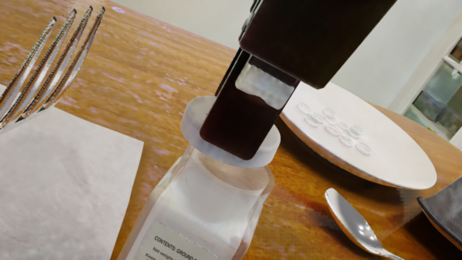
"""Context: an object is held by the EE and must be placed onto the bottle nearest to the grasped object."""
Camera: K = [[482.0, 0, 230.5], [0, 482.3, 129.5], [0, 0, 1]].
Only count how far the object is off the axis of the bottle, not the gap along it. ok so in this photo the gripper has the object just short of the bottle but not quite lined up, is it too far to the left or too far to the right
too far to the left

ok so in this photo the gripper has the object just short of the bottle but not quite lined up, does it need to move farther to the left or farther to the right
farther to the right

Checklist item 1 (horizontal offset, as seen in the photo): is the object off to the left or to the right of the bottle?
Left

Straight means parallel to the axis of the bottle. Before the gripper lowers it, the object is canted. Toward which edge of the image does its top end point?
Left

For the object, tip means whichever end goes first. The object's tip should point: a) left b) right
a

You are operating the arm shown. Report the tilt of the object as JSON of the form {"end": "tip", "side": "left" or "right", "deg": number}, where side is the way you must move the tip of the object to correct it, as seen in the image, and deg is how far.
{"end": "tip", "side": "left", "deg": 7}

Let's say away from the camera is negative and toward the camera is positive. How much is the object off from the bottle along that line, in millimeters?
-10.3 mm

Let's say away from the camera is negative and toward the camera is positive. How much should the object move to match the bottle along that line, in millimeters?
+10.3 mm

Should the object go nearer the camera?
Yes
